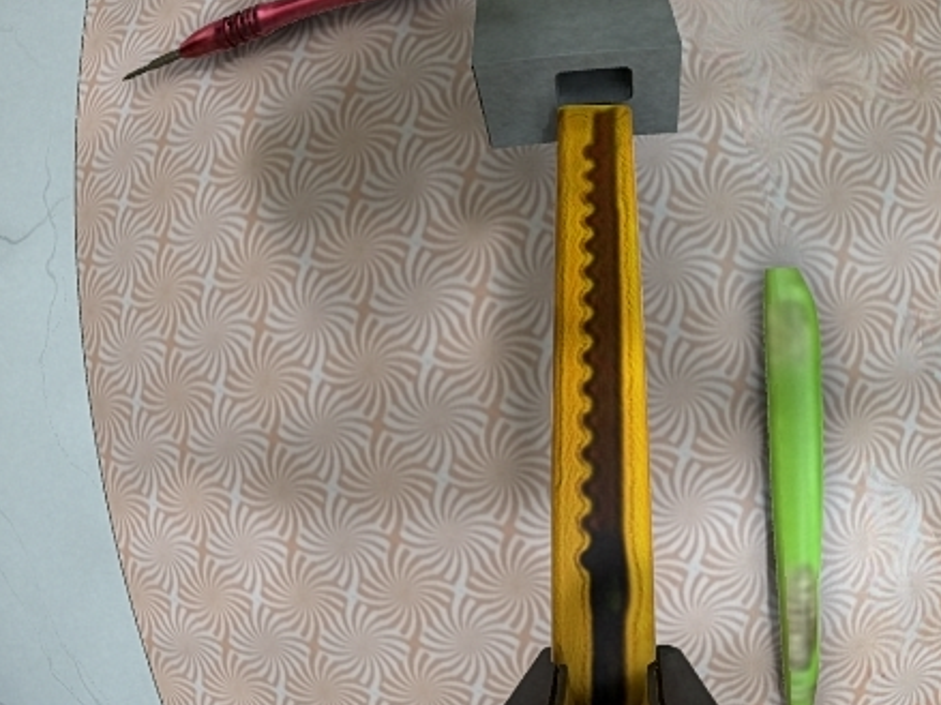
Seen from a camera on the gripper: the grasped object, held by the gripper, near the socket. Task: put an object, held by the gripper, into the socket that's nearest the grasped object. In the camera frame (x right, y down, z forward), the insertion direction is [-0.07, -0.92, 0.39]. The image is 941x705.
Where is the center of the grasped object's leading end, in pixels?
(594,116)
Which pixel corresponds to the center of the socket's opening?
(594,86)
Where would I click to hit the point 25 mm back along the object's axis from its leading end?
(596,218)
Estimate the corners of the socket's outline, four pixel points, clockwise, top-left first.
(553,72), (632,66), (633,100), (557,106)
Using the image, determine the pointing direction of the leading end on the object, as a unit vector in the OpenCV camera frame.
[-0.01, -0.94, 0.34]
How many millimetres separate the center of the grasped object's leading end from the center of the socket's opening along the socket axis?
2.7 mm
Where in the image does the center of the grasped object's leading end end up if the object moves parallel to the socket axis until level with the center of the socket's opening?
(593,107)
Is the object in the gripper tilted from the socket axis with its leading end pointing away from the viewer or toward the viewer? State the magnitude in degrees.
toward, 3°
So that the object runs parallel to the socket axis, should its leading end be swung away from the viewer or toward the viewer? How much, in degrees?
away, 3°
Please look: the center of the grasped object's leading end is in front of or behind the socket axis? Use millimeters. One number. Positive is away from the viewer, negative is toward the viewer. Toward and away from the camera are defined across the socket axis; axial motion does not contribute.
5.3
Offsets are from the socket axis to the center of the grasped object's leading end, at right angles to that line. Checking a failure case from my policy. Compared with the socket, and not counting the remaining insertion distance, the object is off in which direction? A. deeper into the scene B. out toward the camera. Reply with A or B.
A
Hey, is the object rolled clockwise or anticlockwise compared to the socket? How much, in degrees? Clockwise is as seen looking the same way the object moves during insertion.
clockwise, 2°
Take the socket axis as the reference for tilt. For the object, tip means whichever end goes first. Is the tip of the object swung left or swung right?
It's swung right.
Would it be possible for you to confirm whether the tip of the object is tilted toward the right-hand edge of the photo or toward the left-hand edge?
It is tilted toward the right-hand edge.
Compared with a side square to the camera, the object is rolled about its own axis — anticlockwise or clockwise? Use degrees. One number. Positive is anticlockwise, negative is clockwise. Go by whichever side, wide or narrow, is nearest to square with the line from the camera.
0
